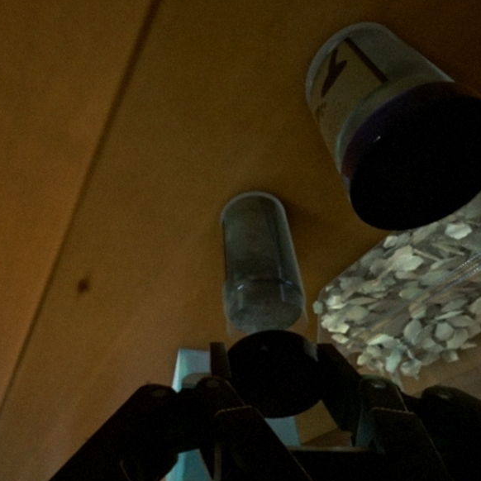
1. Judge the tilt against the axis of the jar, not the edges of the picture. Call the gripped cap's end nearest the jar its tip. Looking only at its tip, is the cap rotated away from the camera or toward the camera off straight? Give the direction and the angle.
Away from the camera, 13°
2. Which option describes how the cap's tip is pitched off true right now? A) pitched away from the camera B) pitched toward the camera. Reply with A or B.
A
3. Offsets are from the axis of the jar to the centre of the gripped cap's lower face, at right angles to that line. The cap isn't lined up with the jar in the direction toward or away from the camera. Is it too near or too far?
Too far
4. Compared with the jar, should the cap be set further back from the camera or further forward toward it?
Further forward
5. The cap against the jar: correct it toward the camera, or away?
toward the camera
